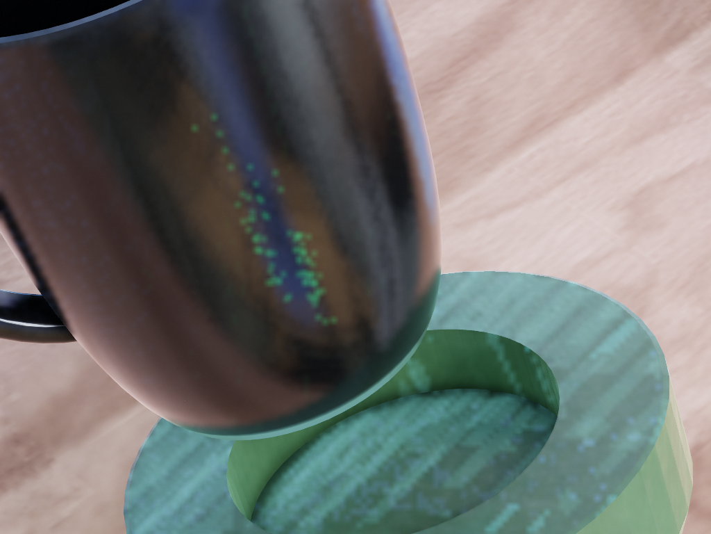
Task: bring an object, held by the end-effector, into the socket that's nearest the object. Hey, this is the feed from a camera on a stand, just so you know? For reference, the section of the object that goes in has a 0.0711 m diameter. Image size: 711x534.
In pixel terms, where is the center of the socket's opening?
(391, 432)
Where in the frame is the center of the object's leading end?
(295, 343)
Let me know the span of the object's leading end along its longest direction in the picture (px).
297 px
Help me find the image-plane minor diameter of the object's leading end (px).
162 px
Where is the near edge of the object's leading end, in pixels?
(322, 425)
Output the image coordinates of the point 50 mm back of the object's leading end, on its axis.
(202, 138)
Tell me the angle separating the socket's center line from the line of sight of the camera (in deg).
56°
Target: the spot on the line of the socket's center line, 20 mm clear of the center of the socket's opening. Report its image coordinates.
(365, 355)
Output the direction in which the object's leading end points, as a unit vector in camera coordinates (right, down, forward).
[0.34, 0.78, 0.53]
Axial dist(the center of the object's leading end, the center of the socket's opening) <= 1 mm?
no
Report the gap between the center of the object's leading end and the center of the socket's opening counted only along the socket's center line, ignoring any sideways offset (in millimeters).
38.7 mm
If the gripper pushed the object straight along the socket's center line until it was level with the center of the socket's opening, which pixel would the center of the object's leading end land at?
(349, 496)
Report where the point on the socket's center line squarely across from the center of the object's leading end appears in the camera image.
(340, 281)
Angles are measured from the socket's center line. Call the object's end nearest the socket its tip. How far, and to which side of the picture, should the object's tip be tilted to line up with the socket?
4° to the left
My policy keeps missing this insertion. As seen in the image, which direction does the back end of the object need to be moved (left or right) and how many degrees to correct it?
Right, 4 degrees
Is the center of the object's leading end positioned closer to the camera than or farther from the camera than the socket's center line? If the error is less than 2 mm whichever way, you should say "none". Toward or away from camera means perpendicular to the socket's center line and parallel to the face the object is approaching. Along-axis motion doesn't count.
closer
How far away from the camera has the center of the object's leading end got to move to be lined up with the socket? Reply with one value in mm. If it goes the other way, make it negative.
+16.9
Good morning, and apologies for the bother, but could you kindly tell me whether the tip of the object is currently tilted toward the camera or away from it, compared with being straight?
Away
